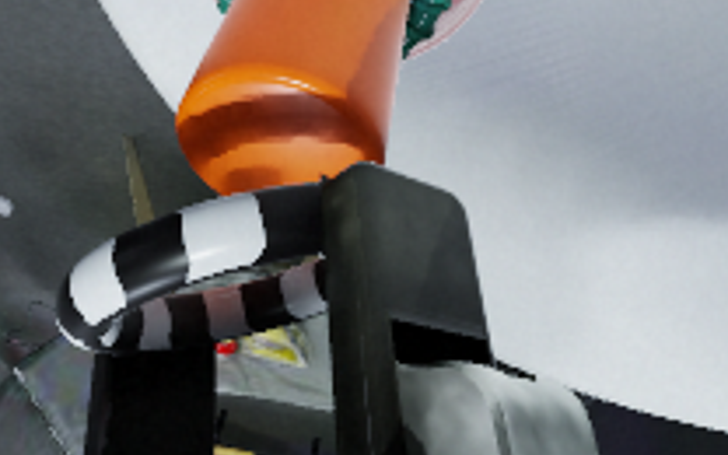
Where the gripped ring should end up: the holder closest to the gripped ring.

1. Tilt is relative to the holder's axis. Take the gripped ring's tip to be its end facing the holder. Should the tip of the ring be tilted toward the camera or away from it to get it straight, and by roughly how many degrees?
Away from the camera, 16°
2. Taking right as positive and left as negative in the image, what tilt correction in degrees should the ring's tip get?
30°
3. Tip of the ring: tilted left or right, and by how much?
Left by 30°
